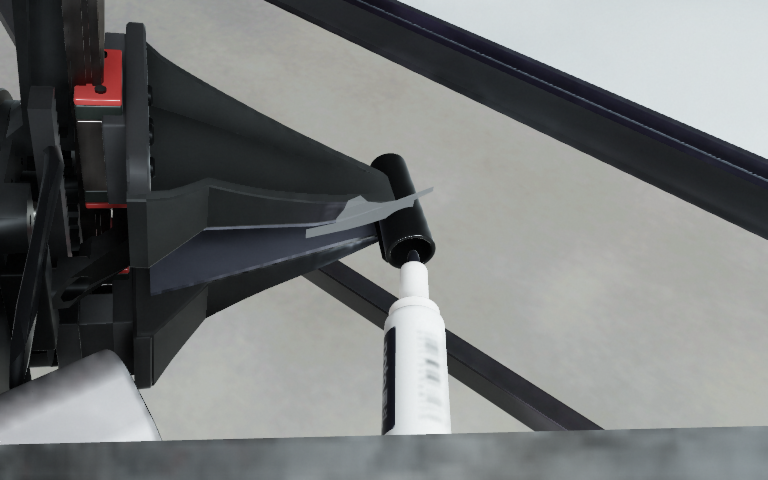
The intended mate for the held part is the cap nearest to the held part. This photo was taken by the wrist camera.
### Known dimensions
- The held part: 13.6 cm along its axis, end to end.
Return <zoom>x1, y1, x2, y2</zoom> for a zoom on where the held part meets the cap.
<zoom>340, 160, 520, 340</zoom>
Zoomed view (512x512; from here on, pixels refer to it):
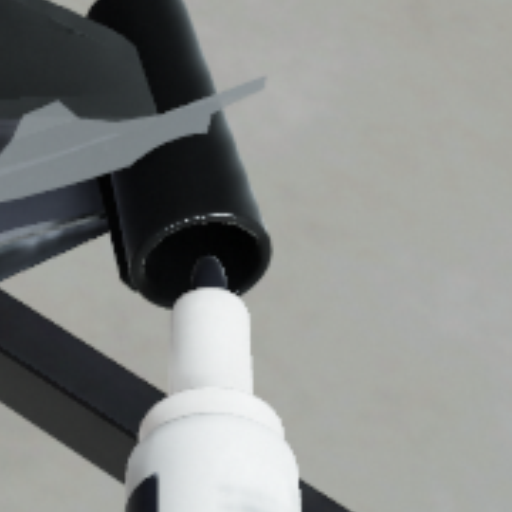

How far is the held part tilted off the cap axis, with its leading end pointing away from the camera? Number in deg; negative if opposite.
8

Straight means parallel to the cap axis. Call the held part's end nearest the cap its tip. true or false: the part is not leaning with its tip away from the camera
false

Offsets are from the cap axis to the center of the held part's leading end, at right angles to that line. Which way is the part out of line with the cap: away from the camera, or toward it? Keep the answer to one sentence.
It is out of line toward the camera.

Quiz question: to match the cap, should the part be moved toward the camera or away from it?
Away from it

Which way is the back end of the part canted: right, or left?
It's canted left.
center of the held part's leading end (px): x=208, y=259
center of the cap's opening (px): x=202, y=265
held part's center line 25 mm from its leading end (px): x=211, y=455
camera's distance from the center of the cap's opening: 20.9 cm
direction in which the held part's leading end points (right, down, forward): [0.02, -0.67, 0.74]
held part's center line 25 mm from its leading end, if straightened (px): x=266, y=467
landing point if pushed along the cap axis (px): x=201, y=235
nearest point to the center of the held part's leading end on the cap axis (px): x=208, y=288
